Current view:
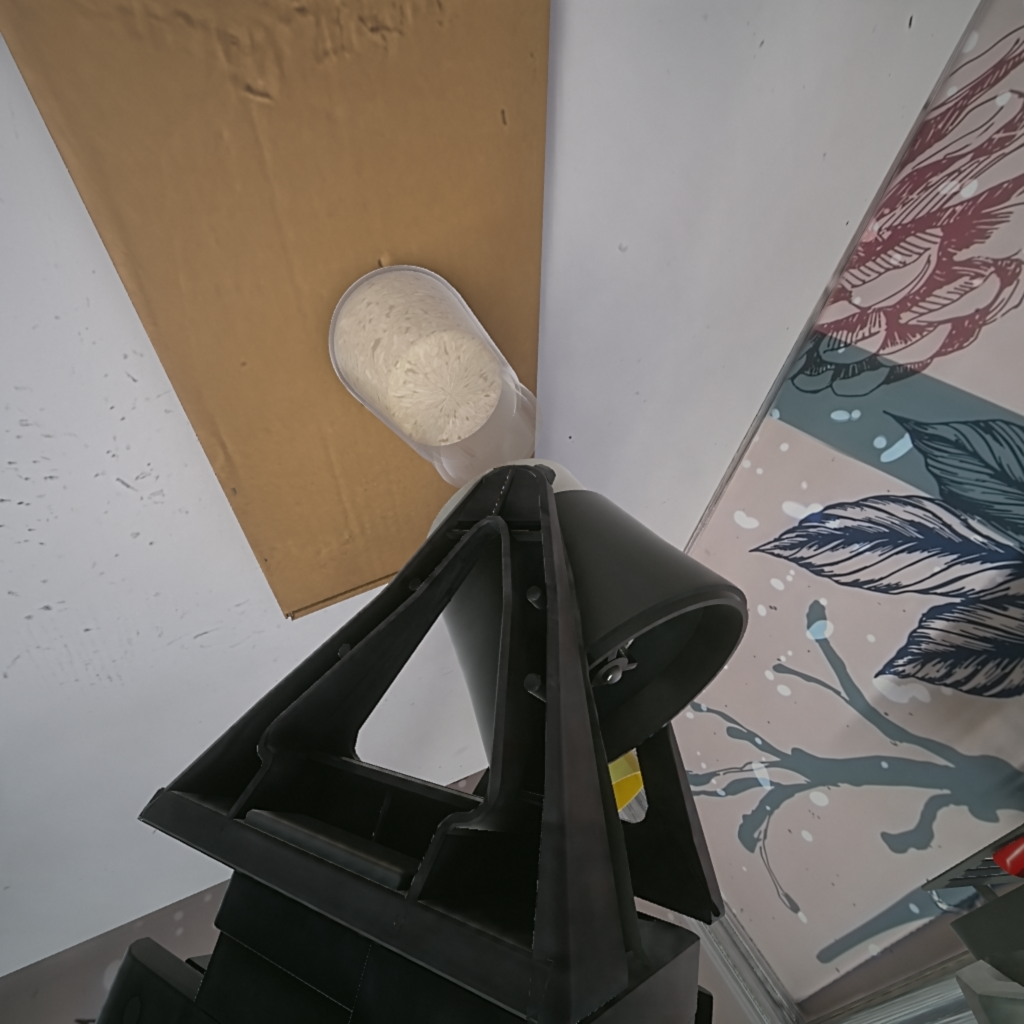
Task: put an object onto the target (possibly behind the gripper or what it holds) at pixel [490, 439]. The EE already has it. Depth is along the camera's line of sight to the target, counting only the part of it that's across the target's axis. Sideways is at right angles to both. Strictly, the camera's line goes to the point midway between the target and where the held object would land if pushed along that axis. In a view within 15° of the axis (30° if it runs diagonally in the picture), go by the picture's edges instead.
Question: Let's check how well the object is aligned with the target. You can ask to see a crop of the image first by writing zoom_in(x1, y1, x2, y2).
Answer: zoom_in(230, 230, 760, 760)
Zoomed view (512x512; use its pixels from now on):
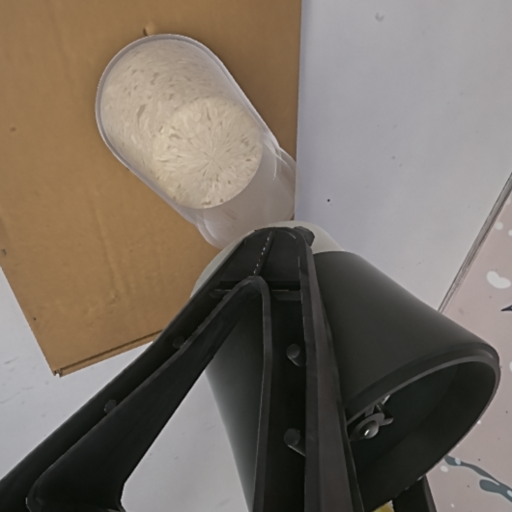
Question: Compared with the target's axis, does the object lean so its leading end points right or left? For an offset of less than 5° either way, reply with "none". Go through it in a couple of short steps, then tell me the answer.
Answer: Leading end at [265, 290]
50 mm back along its center line: [373, 435]
If it were straight, that would be at [374, 432]
The difference has a component of 2.9 px left
At about 4.61 px/mm, that's 2.9 / 4.61 = 0.6 mm
Its back end leans asin(0.6 / 50) = 1° that way, so its leading end points right
So: none
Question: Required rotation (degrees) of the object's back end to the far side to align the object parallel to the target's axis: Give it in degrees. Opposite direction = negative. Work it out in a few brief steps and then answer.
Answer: Leading end at [265, 290]
50 mm back along its center line: [373, 435]
If it were straight, that would be at [374, 432]
The difference has a component of 1.0 px to the far side
At about 1.68 px/mm, that's 1.0 / 1.68 = 0.6 mm
Its back end leans asin(0.6 / 50) = 1° that way, so its leading end points to the near side
So: -1
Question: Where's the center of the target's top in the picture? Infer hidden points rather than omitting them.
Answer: [251, 202]
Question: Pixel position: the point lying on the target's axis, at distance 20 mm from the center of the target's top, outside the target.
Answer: [280, 234]
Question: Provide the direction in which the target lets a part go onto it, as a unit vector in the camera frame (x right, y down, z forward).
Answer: [-0.48, -0.59, 0.65]
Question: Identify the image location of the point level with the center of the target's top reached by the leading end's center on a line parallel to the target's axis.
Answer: [209, 217]
